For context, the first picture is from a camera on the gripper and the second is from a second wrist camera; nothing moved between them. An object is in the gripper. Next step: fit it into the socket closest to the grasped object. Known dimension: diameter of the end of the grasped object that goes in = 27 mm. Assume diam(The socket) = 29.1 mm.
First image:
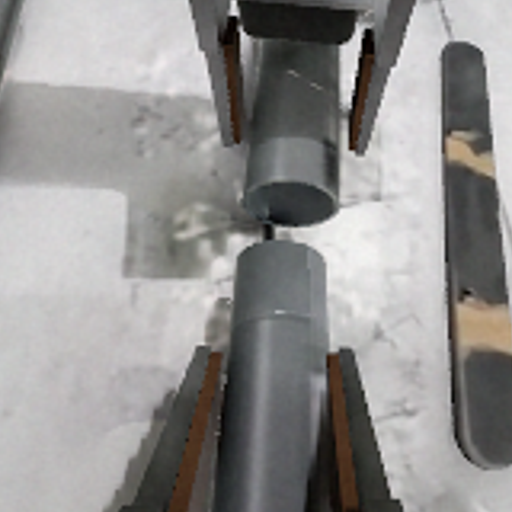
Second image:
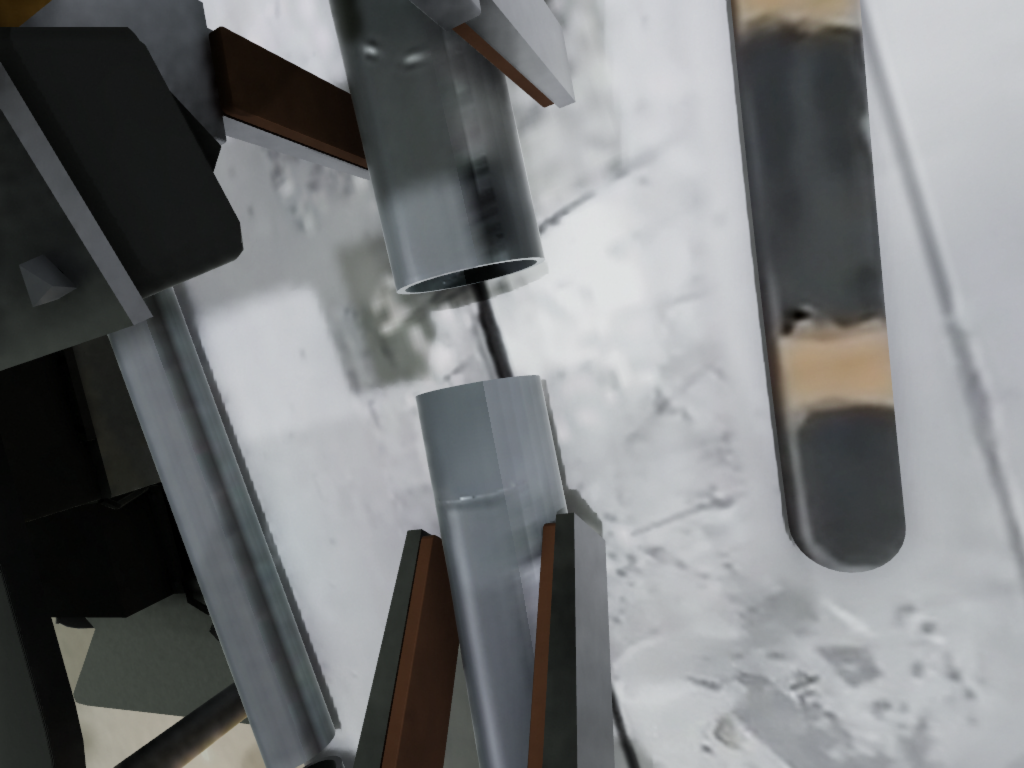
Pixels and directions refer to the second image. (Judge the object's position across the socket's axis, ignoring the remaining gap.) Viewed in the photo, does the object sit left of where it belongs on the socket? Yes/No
Yes

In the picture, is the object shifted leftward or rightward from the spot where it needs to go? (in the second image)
It's shifted leftward.

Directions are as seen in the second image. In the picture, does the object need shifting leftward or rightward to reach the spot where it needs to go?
It needs shifting rightward.

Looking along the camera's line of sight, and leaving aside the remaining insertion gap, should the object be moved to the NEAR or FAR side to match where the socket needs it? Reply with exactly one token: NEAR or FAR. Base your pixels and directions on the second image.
FAR

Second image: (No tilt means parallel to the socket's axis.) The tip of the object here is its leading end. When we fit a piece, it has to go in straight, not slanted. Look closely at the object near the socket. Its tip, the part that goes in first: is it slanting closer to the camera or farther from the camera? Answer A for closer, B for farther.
B

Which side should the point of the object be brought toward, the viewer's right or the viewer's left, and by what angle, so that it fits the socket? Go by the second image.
The viewer's left, 4°

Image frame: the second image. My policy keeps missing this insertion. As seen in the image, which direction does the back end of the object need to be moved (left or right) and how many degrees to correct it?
Right, 4 degrees

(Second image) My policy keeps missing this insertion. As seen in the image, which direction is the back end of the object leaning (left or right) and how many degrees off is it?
Left, 4 degrees
